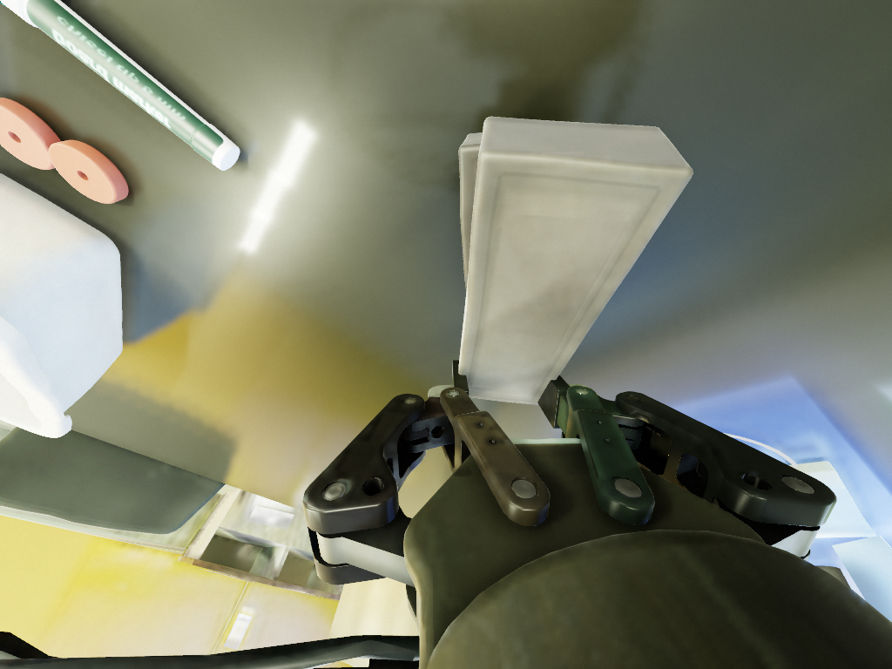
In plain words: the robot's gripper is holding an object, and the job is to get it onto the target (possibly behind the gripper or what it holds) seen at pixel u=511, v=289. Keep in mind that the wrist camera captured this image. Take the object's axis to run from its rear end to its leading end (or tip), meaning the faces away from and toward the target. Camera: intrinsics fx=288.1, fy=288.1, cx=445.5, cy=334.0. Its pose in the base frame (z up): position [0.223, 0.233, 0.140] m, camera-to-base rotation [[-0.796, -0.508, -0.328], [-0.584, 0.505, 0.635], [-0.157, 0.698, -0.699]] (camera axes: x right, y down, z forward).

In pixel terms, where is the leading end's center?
[519, 289]
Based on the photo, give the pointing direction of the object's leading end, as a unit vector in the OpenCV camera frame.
[0.11, -0.79, 0.60]
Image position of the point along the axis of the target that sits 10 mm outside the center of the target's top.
[511, 300]
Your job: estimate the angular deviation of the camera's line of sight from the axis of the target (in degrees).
36
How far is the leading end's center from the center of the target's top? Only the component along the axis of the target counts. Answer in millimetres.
16.3 mm
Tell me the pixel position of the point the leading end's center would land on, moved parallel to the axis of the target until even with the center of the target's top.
[519, 269]
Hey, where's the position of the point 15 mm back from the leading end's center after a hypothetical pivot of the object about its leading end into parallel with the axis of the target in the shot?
[520, 310]
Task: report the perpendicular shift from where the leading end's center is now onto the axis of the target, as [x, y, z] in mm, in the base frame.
[-5.5, 10.8, 0.0]
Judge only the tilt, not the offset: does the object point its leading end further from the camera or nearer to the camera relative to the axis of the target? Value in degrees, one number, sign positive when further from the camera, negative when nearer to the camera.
-8
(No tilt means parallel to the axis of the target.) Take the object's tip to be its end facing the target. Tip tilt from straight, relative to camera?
8° toward the camera.
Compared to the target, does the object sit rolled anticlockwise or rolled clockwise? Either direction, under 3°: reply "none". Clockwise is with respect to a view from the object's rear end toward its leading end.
Clockwise
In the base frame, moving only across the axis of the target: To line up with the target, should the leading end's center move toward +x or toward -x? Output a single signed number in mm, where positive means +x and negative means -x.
-5.5
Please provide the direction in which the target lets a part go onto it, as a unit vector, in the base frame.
[0.00, 0.00, -1.00]
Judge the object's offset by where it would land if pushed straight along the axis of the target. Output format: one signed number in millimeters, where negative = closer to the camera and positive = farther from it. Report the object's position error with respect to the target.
-11.4
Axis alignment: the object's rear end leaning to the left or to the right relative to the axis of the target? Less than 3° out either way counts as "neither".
neither
